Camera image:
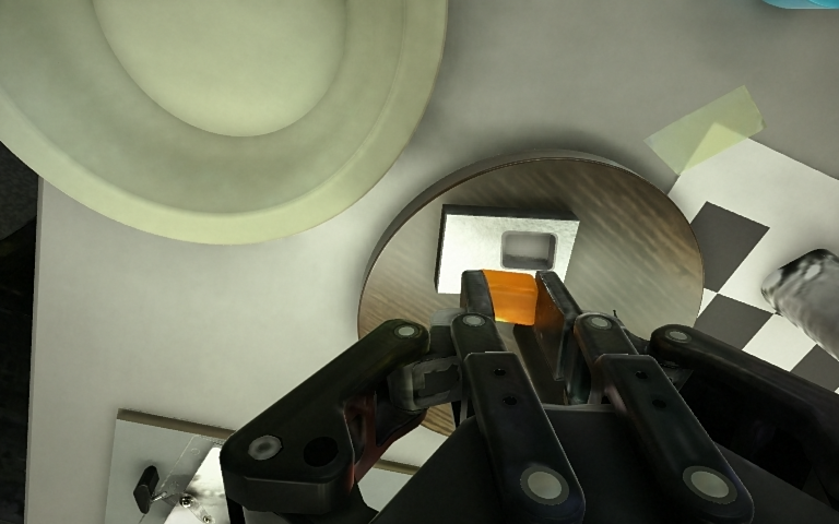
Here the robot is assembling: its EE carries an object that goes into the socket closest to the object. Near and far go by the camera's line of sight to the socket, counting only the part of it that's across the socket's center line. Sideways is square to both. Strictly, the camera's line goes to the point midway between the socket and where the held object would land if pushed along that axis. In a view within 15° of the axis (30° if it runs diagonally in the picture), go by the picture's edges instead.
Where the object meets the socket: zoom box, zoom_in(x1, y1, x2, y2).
zoom_in(390, 140, 610, 360)
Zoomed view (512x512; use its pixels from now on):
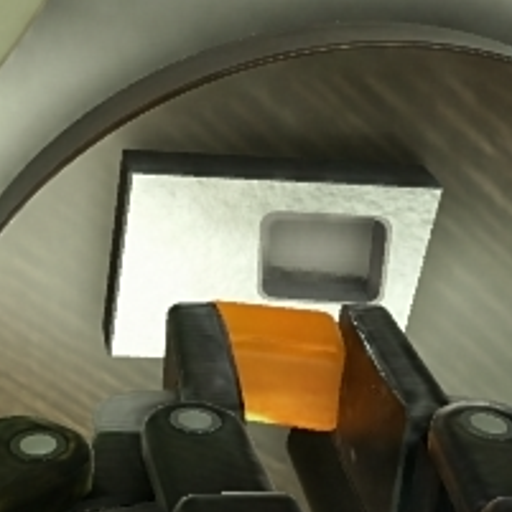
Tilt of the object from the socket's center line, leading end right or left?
Right
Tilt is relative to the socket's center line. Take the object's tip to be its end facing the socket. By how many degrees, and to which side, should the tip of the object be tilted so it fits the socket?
9° to the left
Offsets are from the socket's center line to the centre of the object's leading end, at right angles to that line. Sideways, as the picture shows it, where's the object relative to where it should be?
Too far left
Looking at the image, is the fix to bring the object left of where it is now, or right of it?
The fix is to bring it right.
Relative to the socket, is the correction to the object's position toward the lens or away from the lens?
Away from the lens
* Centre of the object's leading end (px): (266, 342)
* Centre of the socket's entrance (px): (323, 260)
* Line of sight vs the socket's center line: 32 deg
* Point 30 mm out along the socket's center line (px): (375, 347)
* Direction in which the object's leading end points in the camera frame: [0.09, -0.52, 0.85]
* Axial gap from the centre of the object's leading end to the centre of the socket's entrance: 27.6 mm
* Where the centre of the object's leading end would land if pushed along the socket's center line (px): (232, 262)
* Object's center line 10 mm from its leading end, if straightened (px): (281, 377)
